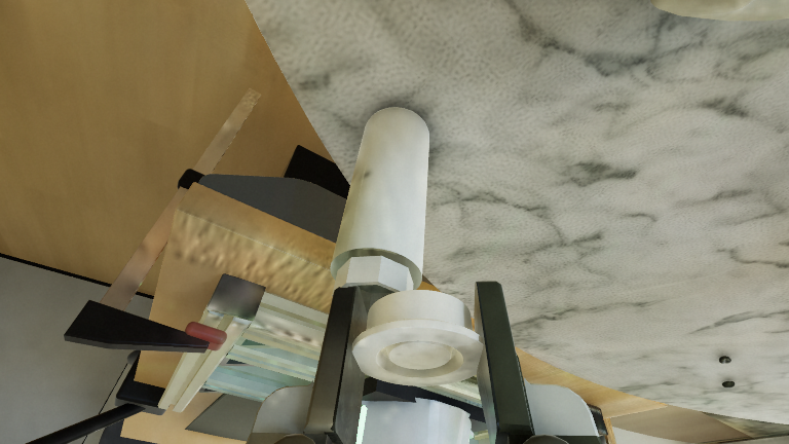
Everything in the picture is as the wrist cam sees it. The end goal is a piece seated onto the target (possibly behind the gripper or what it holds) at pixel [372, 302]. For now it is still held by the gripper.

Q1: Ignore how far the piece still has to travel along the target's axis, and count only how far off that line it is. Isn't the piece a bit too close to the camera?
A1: Yes

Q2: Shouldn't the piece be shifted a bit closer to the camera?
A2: No

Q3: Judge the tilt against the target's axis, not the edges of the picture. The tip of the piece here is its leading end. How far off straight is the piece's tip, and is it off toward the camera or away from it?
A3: 3°, away from the camera

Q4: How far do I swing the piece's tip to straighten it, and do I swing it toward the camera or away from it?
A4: 3°, toward the camera

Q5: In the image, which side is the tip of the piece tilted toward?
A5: Left

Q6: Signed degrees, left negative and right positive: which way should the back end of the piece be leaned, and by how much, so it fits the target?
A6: -3°

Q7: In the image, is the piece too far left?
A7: No
